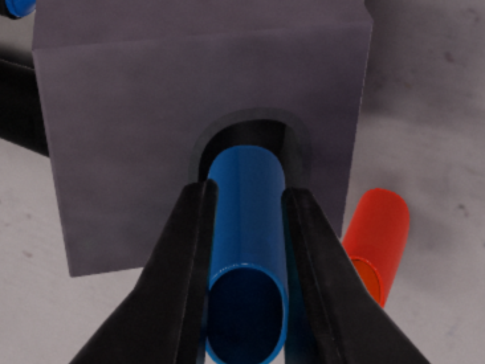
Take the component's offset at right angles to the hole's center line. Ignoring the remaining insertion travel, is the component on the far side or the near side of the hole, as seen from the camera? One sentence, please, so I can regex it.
It is on the far side.
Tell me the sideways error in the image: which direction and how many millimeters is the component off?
Left, 1.9 mm
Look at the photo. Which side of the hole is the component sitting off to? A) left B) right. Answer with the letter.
A
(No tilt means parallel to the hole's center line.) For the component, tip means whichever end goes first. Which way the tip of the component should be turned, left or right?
It should be turned to the left.
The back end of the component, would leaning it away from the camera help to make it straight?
Yes
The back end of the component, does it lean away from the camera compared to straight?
No
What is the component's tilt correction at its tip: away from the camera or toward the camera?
The tip needs 9° toward the camera.
